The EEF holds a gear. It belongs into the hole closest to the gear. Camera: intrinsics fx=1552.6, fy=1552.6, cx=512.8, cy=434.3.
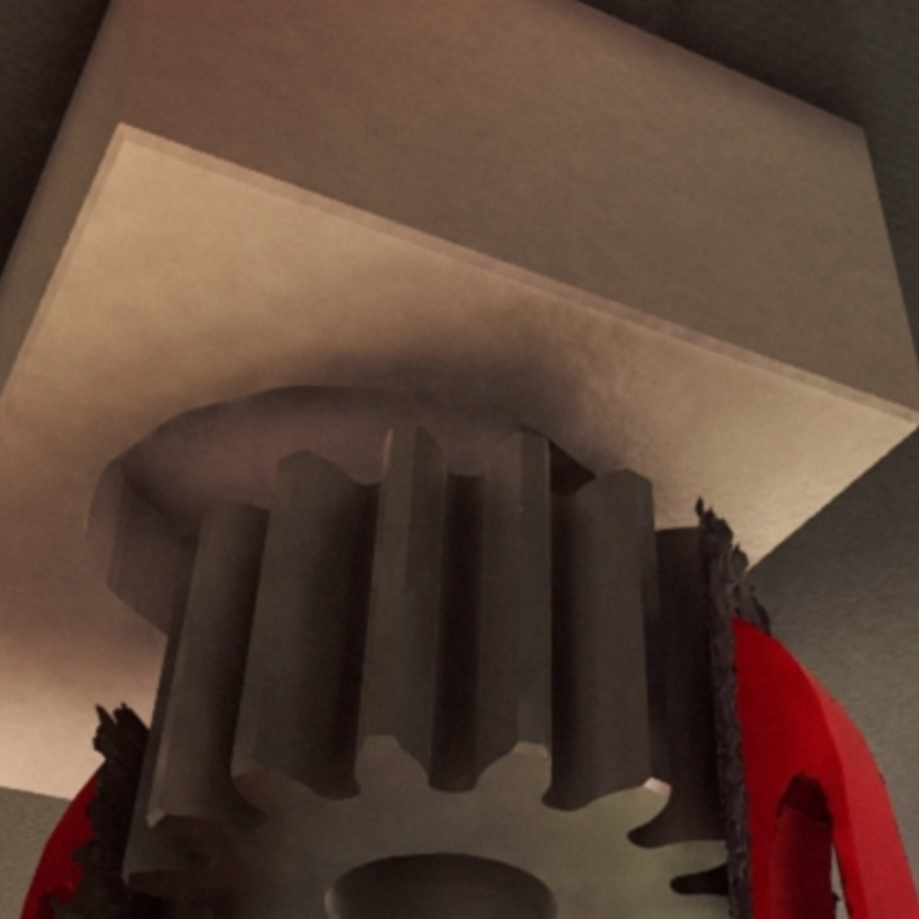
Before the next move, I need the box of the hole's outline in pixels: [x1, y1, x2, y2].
[84, 384, 620, 681]

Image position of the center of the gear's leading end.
(455, 606)

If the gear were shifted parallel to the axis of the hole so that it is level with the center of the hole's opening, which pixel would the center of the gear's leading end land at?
(455, 525)

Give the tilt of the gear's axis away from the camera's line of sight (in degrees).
54

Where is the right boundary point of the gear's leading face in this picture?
(724, 620)

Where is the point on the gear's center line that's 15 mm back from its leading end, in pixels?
(447, 775)

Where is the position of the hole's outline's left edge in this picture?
(86, 546)

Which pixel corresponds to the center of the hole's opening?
(356, 553)

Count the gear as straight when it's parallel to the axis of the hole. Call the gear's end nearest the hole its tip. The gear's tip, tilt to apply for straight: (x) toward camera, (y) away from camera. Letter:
x

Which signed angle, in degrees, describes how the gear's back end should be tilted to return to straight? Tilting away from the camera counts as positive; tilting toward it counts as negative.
+5°

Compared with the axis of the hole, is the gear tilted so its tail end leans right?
no

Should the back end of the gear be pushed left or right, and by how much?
Right, 2°

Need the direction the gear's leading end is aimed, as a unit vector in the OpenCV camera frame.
[0.01, -0.73, 0.68]

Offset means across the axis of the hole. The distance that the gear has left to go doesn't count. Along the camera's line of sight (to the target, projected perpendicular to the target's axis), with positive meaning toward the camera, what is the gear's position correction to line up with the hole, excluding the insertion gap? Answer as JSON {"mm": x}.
{"mm": -4.4}

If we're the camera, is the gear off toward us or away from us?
toward us

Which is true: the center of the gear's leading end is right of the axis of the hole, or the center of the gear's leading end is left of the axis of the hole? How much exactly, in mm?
8.1 mm right

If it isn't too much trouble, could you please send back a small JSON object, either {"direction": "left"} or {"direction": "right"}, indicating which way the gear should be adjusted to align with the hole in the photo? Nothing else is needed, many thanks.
{"direction": "left"}
